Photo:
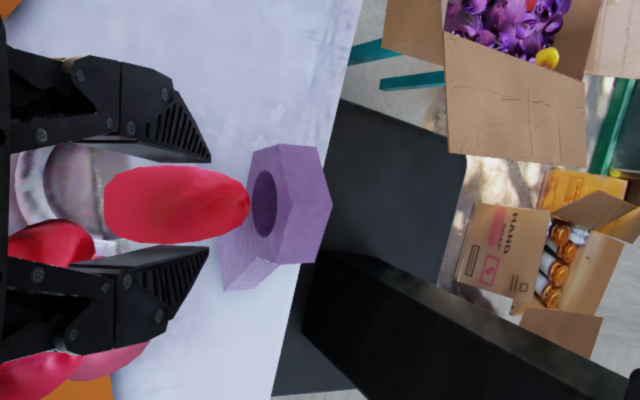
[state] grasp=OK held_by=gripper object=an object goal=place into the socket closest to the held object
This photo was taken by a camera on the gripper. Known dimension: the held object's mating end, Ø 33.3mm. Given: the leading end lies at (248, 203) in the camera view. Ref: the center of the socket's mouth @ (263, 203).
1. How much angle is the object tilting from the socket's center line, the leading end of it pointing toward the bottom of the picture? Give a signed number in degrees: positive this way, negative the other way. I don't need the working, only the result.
-1
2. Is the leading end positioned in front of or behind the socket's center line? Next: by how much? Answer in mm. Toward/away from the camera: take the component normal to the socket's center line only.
behind, 11.3 mm
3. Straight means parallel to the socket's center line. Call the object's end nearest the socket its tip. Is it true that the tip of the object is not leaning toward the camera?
No
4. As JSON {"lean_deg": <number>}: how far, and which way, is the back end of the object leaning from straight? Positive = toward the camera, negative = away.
{"lean_deg": -6}
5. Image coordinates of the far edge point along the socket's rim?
(251, 203)
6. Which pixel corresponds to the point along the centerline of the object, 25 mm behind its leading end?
(199, 204)
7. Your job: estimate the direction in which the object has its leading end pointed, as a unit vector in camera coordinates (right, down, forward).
[0.91, 0.00, 0.41]
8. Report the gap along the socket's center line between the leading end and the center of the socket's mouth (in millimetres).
4.3 mm
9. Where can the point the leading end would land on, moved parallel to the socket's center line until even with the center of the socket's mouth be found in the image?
(255, 203)
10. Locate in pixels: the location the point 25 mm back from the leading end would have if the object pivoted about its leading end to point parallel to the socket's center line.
(200, 203)
